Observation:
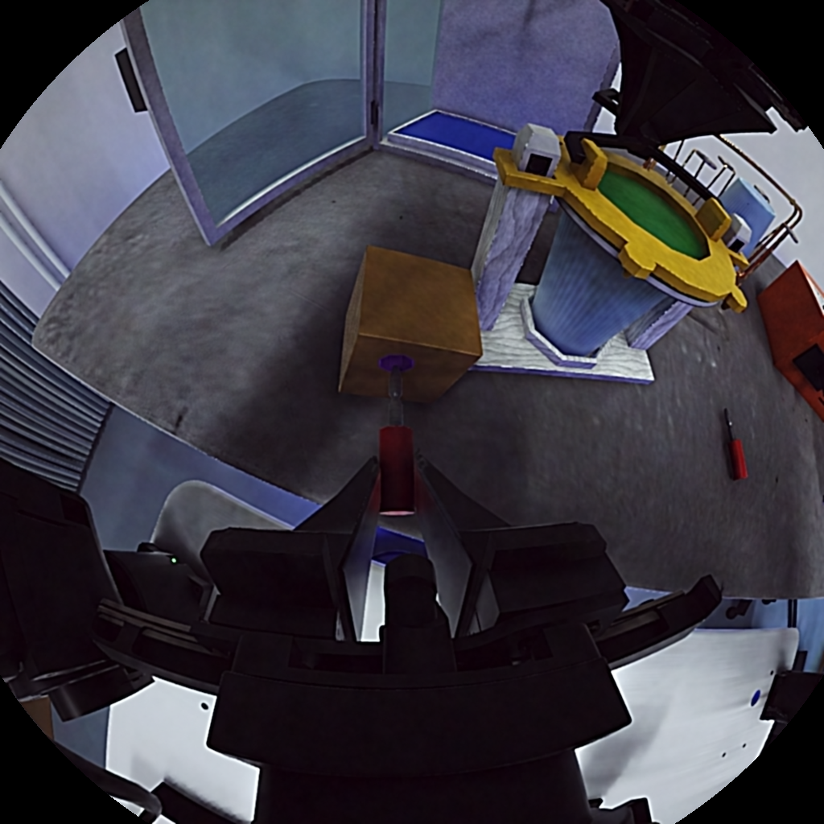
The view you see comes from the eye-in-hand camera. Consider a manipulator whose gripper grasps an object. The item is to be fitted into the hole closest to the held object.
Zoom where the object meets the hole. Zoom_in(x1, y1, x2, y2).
zoom_in(300, 330, 490, 520)
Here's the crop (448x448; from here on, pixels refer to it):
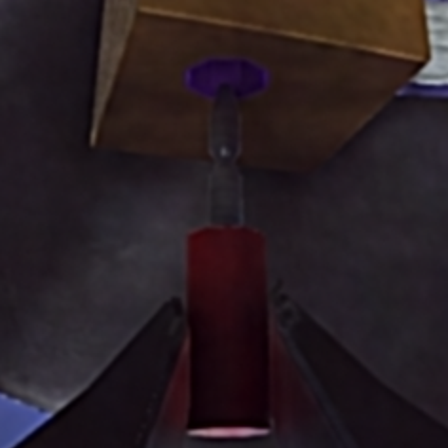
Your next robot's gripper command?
Swing the object's back end 3° away from the camera, pivoting on its leading end. Shift the object 1.8 mm away from the camera. Then push it straight in.
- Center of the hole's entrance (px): [226, 79]
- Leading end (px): [224, 85]
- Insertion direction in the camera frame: [-0.01, -0.94, 0.35]
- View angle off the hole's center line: 61°
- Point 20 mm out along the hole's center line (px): [225, 171]
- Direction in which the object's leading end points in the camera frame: [-0.03, -0.92, 0.39]
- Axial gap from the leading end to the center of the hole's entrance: 2.4 mm
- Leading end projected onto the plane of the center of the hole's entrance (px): [224, 75]
